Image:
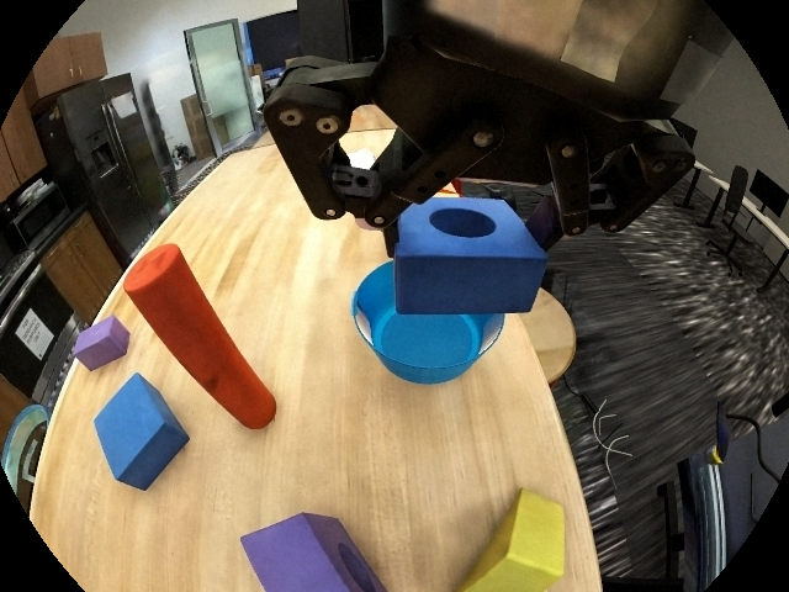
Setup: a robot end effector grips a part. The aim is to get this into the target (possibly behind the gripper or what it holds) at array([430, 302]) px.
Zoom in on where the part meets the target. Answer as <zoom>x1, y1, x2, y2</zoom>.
<zoom>220, 190, 580, 550</zoom>
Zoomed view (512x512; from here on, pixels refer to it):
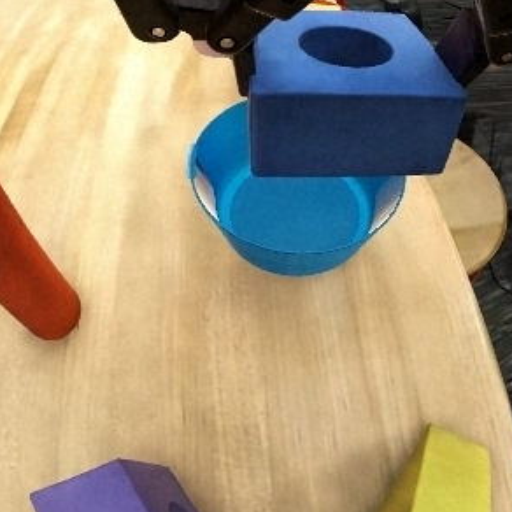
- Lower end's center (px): (335, 119)
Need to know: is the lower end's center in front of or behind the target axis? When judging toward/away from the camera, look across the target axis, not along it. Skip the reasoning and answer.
In front
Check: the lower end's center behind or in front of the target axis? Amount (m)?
In front, 0.0169 m
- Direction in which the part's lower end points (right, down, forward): [0.01, 0.78, 0.63]
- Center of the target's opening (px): (299, 159)
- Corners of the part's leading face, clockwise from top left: (248, 76), (393, 79), (444, 177), (246, 180)
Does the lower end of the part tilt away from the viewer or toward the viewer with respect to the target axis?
Toward
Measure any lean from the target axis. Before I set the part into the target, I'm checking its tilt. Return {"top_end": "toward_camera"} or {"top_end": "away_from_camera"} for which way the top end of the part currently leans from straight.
{"top_end": "away_from_camera"}
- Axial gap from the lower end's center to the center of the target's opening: 0.0458 m
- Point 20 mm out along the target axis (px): (301, 132)
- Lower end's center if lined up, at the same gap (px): (304, 93)
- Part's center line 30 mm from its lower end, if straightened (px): (342, 63)
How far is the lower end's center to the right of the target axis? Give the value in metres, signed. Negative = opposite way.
0.0152
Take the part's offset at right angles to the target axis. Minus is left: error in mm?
15.2 mm
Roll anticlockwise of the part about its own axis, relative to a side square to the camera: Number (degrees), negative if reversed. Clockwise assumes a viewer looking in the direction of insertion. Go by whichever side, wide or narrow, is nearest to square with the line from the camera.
14
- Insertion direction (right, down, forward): [0.04, 0.70, 0.72]
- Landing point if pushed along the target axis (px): (325, 186)
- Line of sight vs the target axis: 43°
